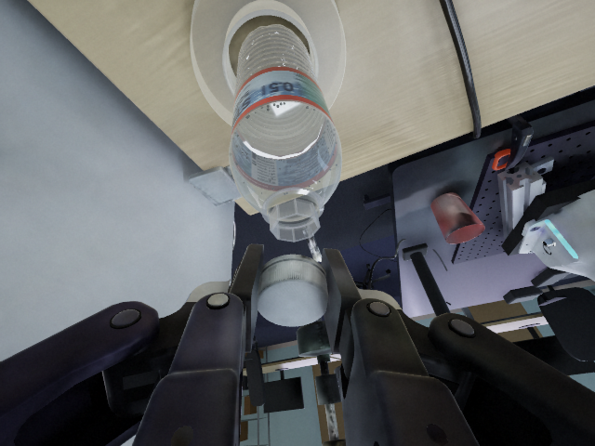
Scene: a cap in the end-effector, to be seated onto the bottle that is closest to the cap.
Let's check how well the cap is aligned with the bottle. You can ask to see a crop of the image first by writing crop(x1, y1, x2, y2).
crop(210, 190, 360, 340)
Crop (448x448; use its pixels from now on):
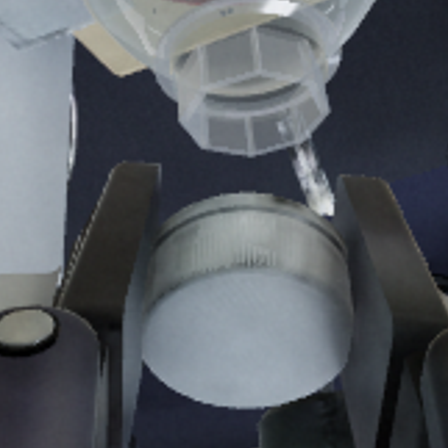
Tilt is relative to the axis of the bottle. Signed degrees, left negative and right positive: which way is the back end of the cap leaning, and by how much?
-4°
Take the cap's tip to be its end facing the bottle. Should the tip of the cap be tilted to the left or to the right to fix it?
The tip should be tilted to the left.
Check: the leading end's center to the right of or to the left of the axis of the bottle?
Left
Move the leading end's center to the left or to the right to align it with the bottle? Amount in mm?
Right, 3.9 mm
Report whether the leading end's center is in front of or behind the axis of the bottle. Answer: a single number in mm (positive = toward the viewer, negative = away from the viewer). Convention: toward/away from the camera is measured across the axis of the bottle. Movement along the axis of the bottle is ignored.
-2.8
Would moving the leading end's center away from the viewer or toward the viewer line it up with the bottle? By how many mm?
Toward, 2.8 mm
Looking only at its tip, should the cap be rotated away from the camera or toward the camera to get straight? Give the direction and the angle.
Toward the camera, 22°
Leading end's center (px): [247, 271]
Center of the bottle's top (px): [255, 116]
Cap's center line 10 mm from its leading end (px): [247, 330]
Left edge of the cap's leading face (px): [143, 279]
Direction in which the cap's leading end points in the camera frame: [-0.02, -0.53, 0.85]
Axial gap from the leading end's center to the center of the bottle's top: 23.9 mm
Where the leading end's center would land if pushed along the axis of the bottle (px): [232, 129]
